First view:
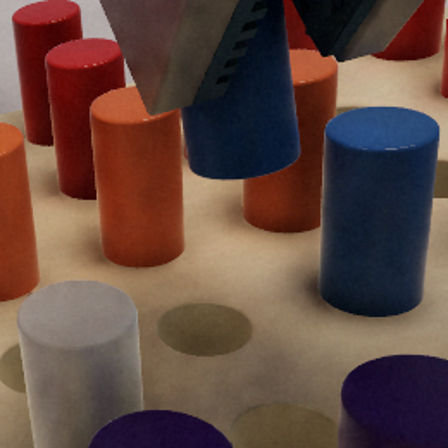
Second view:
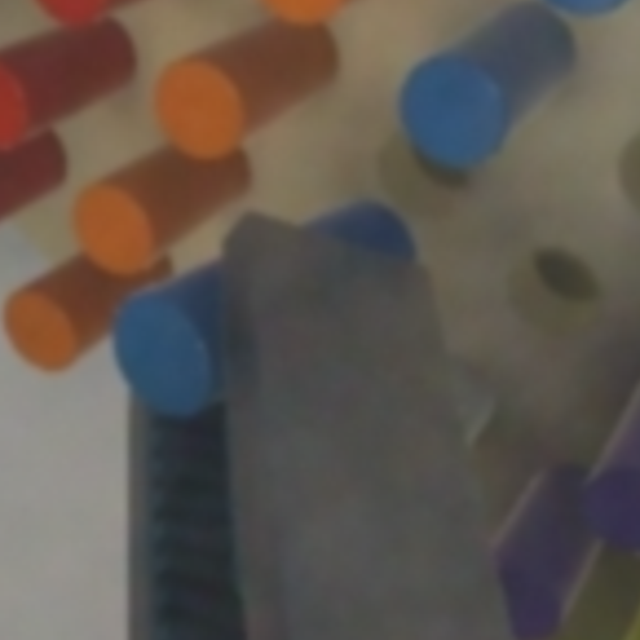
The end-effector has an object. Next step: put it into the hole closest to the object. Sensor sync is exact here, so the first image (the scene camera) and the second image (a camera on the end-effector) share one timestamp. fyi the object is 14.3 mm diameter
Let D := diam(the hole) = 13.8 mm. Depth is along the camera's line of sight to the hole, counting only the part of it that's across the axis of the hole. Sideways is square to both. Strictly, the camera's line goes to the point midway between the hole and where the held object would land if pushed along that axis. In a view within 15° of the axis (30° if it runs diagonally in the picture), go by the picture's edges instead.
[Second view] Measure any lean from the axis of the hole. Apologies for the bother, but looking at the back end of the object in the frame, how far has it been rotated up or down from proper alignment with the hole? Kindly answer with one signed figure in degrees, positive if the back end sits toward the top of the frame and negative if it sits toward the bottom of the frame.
+10°

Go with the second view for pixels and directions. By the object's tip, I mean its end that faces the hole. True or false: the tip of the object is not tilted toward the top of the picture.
True

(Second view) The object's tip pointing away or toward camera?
toward

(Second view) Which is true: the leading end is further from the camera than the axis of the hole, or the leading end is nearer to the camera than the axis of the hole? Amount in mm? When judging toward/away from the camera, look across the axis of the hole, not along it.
Nearer, 5.0 mm
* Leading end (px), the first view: (244, 161)
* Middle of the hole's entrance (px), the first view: (204, 327)
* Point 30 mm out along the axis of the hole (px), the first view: (199, 161)
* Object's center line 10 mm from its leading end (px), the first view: (234, 94)
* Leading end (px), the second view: (372, 251)
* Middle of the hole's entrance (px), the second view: (422, 173)
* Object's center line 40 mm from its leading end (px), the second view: (159, 356)
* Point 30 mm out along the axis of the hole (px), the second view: (333, 251)
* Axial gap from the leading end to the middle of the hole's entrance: 30.5 mm
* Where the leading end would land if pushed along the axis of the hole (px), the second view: (459, 170)
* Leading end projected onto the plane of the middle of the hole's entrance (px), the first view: (244, 334)

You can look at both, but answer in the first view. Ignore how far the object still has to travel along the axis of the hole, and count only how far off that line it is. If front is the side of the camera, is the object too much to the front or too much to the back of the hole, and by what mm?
Too much to the front, 1.6 mm.

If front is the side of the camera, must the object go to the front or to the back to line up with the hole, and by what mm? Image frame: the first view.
To the back, 1.6 mm.
